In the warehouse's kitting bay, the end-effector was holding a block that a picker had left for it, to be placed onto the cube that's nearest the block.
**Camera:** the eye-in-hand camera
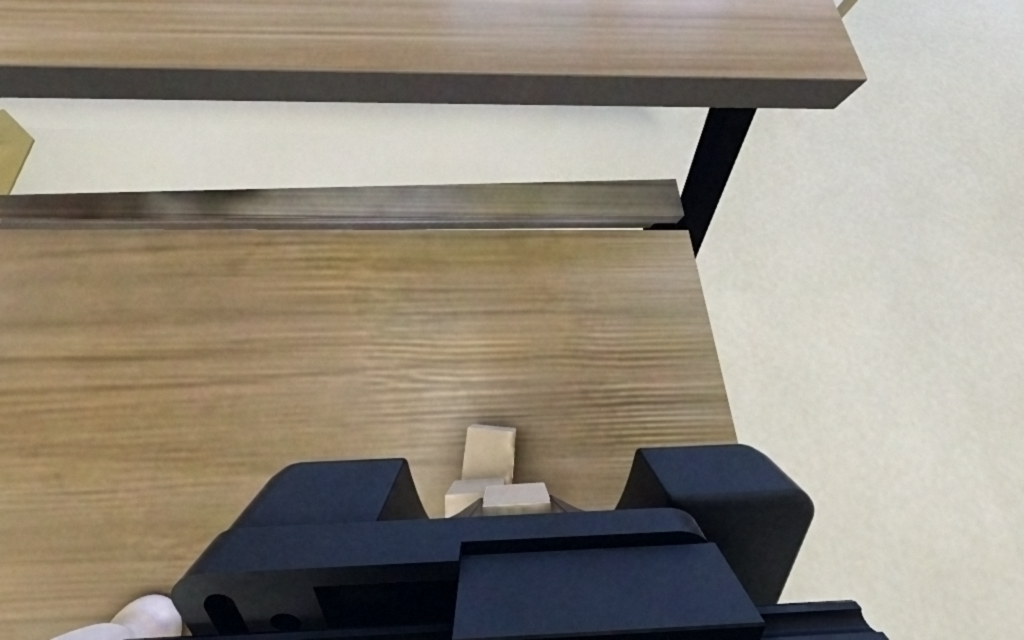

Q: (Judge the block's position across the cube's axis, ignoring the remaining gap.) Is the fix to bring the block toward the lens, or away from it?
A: Away from the lens, 6 mm.
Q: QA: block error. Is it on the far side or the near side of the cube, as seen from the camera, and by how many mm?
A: Near side, 6 mm
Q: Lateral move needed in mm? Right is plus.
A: -20 mm
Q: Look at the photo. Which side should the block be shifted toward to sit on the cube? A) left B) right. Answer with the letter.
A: A
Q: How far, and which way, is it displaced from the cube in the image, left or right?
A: 20 mm right
